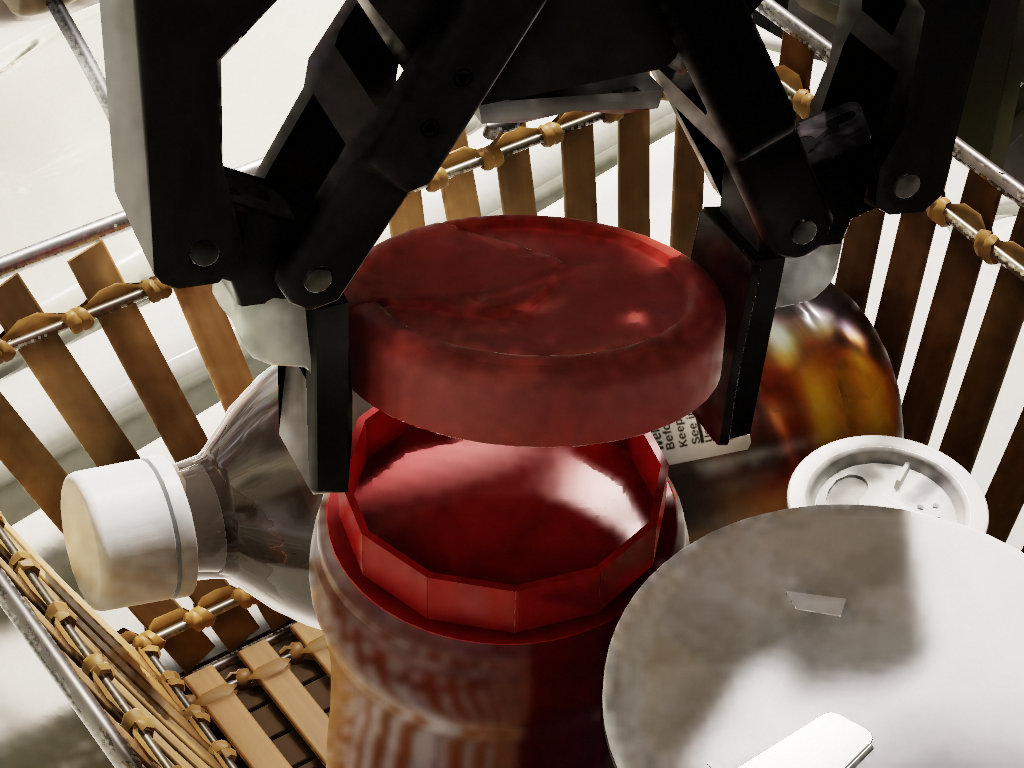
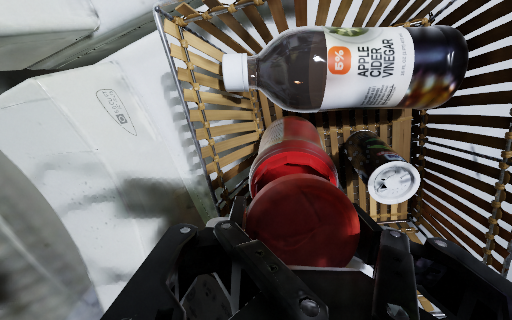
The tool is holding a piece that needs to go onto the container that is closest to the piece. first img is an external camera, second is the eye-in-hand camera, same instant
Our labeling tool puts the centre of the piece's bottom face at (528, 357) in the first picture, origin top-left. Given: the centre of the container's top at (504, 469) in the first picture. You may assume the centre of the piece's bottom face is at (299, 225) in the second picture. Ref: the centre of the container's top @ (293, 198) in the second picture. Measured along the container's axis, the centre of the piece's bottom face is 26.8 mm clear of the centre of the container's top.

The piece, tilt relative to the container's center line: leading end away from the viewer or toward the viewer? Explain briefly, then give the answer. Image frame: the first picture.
If it were straight, the piece would be seen about 49° from end-on
It's seen about 64° from end-on
Its rear end leans 64 - 49 = 15° away from the viewer, so its leading end points toward the viewer
Final answer: Toward
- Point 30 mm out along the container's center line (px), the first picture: (508, 341)
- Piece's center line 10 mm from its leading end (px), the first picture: (530, 303)
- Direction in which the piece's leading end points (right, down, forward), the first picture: [-0.03, 0.89, 0.45]
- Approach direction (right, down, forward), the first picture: [-0.03, 0.74, 0.67]
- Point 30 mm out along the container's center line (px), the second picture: (294, 226)
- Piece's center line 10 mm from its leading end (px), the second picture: (302, 233)
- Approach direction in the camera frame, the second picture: [0.12, -0.40, 0.91]
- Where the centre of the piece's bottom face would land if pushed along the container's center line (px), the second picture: (297, 200)
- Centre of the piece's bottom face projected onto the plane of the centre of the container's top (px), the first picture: (524, 470)

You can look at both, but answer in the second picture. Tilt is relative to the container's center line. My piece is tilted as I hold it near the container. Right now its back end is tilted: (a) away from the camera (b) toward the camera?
b

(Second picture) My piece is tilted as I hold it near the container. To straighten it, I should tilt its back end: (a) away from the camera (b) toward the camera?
a
